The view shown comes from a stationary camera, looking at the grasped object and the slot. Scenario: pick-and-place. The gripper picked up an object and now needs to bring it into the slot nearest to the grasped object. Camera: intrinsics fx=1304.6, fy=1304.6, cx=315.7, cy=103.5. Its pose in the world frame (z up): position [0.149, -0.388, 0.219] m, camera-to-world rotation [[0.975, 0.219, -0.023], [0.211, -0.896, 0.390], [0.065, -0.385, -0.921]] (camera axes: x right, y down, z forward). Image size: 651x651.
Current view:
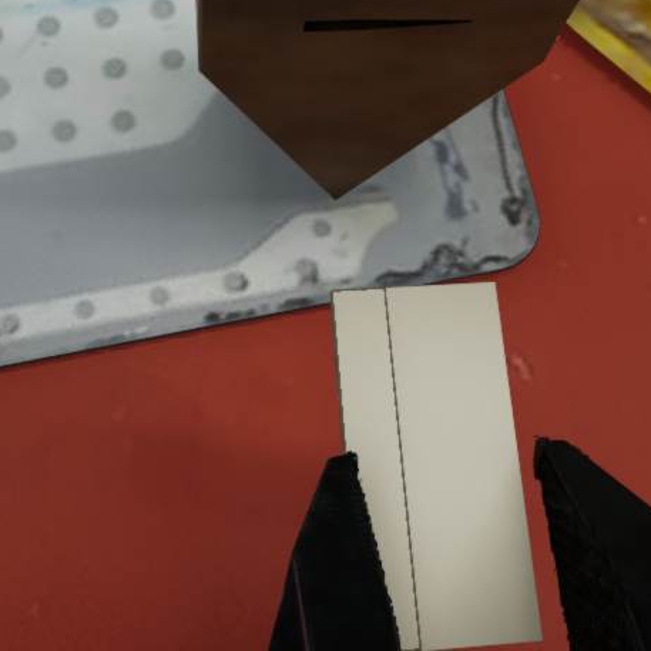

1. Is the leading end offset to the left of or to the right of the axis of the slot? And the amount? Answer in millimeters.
0.4 mm left
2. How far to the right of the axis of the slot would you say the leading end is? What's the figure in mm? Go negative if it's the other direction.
-0.4
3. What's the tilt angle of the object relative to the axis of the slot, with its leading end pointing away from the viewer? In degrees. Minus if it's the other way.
+0.3
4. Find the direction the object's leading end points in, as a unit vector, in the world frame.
[-0.28, 0.96, -0.01]
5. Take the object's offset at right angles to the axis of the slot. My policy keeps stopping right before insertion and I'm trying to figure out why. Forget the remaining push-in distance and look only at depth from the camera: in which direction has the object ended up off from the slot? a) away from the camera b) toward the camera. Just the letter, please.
a
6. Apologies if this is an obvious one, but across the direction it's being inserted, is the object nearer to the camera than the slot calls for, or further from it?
further
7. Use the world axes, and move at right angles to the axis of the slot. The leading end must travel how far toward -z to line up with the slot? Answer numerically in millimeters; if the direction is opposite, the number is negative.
-1.8
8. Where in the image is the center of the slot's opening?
(388, 24)
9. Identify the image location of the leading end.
(412, 286)
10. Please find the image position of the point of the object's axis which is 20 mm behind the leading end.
(431, 462)
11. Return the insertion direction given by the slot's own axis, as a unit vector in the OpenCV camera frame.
[-0.07, -0.92, 0.38]
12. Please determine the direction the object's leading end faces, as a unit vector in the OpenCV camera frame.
[-0.08, -0.92, 0.39]
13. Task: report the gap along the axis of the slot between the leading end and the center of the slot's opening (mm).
33.0
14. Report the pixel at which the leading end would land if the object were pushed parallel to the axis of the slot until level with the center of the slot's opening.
(385, 30)
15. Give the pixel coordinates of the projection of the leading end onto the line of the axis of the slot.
(415, 282)
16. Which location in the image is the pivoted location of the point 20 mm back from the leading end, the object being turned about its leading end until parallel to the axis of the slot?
(431, 462)
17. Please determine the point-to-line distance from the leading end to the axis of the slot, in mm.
1.8
